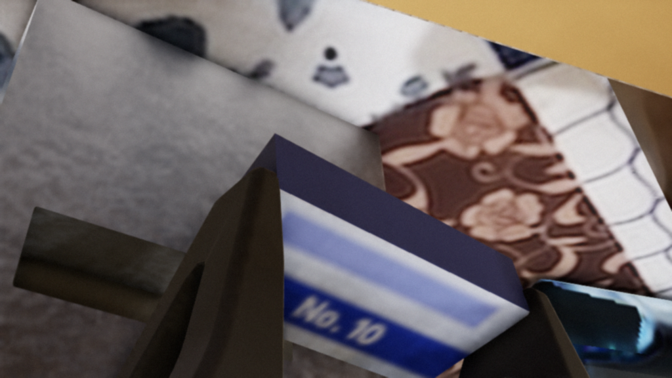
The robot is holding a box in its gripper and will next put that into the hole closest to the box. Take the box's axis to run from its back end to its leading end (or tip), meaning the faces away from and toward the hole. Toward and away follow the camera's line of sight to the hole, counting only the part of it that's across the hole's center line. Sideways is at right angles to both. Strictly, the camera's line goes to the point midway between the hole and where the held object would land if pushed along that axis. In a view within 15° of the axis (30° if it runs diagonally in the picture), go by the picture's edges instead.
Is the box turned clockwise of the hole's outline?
Yes.
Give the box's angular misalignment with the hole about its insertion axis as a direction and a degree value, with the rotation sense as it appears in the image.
clockwise 2 deg
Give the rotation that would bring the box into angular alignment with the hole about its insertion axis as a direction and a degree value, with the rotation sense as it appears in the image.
anticlockwise 2 deg
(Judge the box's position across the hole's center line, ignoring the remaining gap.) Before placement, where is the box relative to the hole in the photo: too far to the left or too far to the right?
It's too far to the right.
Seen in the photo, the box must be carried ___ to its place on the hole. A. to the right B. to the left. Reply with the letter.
B
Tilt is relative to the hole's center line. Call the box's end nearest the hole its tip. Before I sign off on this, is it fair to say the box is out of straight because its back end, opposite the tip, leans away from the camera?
Yes
